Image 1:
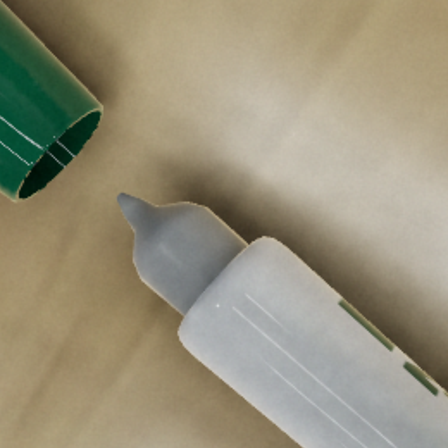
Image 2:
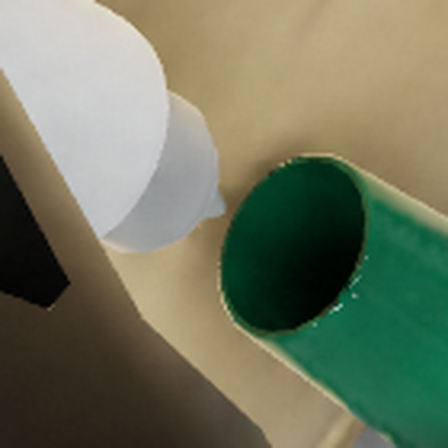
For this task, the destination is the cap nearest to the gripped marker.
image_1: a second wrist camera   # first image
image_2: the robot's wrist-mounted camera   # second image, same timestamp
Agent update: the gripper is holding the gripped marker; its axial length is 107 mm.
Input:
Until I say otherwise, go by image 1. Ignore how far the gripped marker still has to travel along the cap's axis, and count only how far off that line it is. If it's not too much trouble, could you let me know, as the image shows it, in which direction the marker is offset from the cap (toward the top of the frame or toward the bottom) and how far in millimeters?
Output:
Toward the top of the frame, 1.0 mm

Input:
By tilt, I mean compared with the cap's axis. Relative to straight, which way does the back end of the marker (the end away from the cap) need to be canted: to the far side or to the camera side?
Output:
Far side

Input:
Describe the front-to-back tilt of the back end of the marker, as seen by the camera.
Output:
Leaning toward the camera
